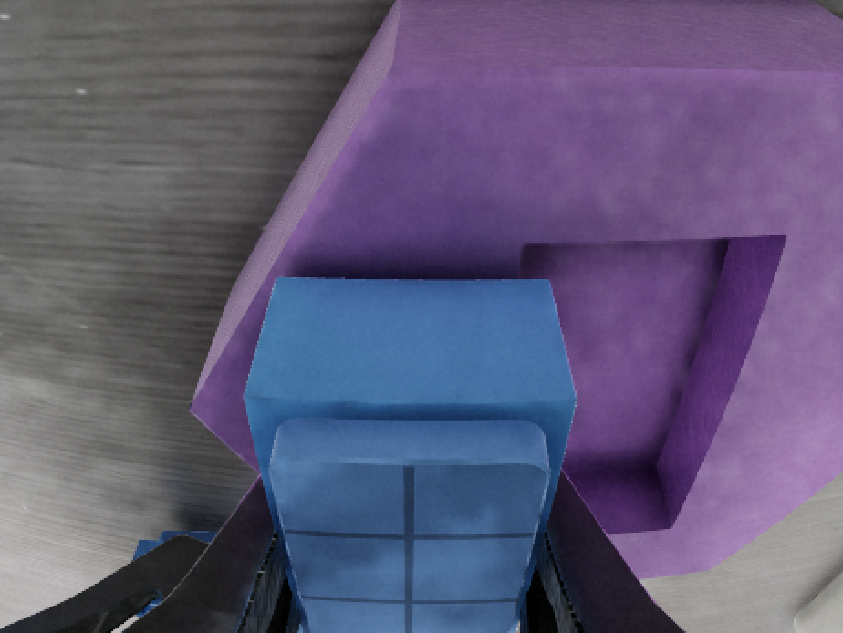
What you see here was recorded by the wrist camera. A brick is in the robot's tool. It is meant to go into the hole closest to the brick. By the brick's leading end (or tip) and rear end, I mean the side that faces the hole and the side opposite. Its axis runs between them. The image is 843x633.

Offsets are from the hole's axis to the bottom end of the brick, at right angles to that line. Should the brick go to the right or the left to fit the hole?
It should go to the right.

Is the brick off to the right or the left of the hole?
It's off to the left.
